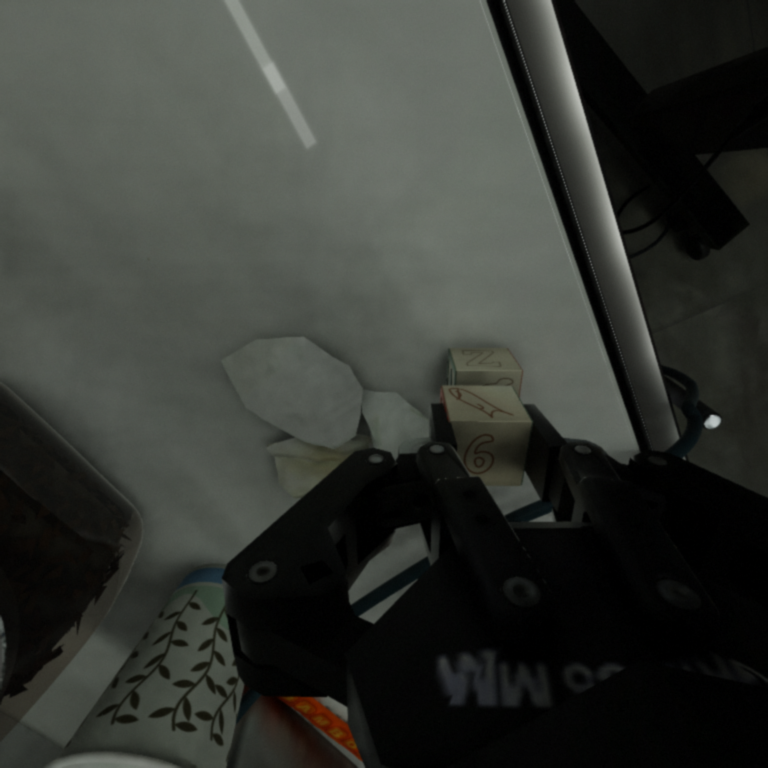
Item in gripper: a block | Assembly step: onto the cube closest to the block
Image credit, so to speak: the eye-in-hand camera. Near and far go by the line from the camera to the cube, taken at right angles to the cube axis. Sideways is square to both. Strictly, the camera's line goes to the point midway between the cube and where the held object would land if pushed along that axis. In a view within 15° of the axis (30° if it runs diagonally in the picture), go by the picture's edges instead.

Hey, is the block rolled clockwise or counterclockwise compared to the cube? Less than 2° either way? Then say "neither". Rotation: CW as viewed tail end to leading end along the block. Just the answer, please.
neither
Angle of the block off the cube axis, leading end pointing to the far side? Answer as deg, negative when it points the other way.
0
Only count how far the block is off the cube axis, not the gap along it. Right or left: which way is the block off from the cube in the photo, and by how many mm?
Left, 7.7 mm
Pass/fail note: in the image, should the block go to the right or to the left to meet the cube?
To the right
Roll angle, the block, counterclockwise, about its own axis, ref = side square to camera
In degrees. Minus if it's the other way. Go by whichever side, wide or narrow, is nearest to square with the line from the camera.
-20
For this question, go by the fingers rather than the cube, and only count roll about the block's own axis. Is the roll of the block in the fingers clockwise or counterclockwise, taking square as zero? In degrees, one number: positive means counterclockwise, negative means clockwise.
0
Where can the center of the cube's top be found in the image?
[486, 399]
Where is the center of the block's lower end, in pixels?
[473, 415]
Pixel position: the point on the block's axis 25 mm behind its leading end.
[484, 448]
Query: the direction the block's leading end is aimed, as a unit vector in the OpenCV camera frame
[0.03, -0.44, 0.90]
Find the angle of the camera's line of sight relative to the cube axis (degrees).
30°
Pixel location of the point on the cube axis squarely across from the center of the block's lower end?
[491, 412]
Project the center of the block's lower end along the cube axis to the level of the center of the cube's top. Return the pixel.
[469, 402]
